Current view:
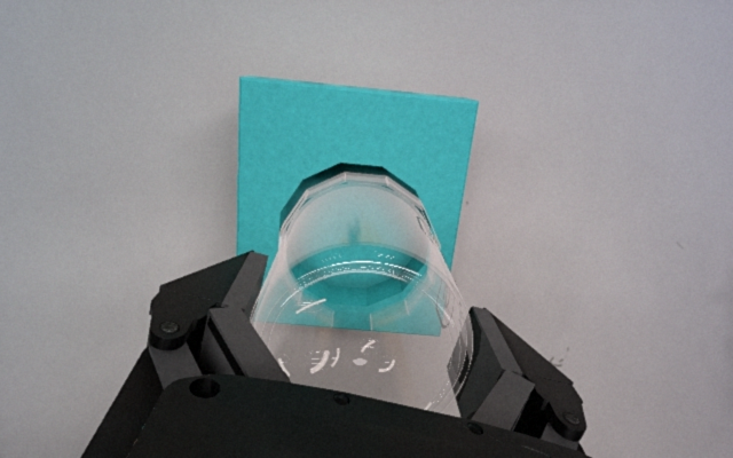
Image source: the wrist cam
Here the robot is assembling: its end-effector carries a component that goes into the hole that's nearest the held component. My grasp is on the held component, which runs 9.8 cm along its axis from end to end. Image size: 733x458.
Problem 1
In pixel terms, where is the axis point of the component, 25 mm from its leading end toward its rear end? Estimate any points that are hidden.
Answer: [358, 266]

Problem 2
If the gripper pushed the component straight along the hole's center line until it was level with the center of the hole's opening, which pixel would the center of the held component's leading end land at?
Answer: [358, 244]

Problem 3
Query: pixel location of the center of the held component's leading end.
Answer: [358, 247]

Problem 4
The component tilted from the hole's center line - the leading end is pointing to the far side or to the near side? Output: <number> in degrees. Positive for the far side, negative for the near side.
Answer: 0

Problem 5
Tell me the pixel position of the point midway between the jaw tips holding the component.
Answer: [361, 304]

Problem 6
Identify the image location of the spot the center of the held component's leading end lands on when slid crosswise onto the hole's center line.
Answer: [354, 240]

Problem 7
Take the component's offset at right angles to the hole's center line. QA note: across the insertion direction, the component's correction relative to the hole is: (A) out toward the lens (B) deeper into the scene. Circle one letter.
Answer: A

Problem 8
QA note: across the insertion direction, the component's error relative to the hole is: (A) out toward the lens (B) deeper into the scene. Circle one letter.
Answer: B

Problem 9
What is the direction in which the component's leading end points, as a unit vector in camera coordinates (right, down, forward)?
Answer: [-0.02, -0.31, 0.95]

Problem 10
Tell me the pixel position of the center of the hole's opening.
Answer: [354, 238]
